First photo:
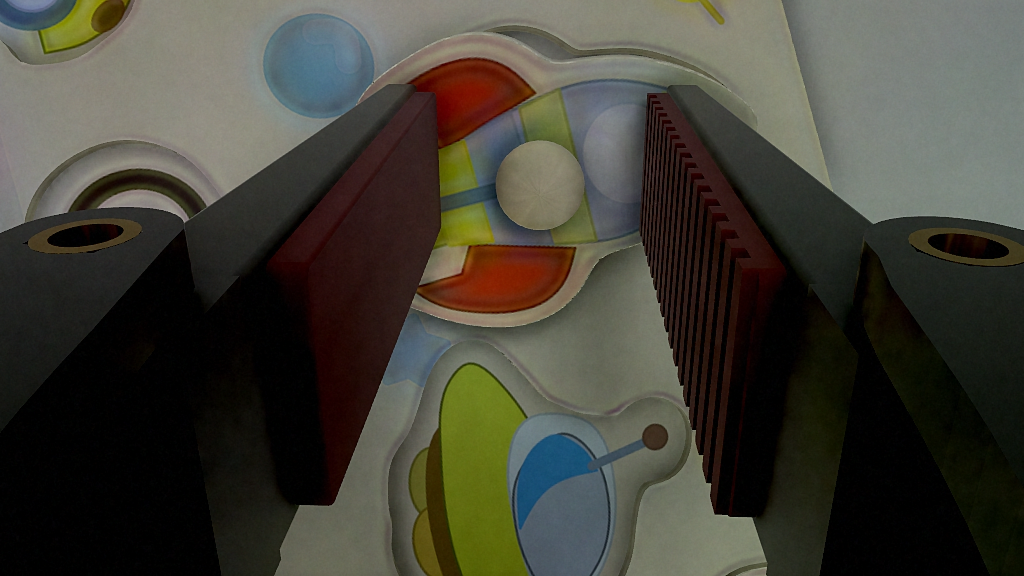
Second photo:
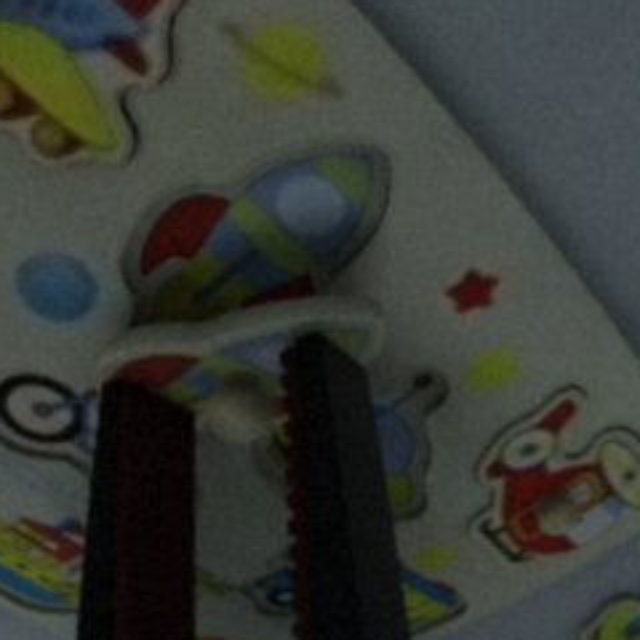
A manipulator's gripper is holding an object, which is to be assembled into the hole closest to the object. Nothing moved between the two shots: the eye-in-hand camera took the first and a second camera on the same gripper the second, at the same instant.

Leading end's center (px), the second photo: (229, 364)
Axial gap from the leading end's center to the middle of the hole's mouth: 20.0 mm
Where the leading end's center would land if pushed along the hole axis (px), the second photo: (232, 306)
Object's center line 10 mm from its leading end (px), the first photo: (519, 191)
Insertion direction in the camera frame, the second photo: [0.02, -0.44, 0.90]
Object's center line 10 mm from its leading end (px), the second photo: (229, 411)

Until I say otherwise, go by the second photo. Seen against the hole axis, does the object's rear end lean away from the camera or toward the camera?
Away

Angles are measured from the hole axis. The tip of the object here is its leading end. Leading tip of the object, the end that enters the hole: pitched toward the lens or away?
Toward the lens
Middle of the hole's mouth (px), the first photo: (553, 148)
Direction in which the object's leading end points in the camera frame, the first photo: [0.05, -0.35, 0.94]
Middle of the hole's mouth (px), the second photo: (251, 261)
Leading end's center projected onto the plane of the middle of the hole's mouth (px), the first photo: (504, 193)
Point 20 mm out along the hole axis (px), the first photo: (578, 125)
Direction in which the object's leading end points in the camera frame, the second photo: [0.00, -0.78, 0.63]
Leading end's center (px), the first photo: (522, 176)
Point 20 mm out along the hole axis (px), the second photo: (250, 317)

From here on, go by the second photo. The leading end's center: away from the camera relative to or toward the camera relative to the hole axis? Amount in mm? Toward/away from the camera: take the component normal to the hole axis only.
Away, 12.0 mm

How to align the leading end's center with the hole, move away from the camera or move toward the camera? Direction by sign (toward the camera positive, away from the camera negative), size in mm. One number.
12.0

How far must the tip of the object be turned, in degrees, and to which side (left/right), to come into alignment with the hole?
2 degrees, right

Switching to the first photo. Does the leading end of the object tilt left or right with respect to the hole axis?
Right

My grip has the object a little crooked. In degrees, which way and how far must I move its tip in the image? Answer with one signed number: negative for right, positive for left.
11°

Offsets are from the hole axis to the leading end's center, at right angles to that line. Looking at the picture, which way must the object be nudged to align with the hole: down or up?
Up

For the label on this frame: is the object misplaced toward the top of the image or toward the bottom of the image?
Bottom
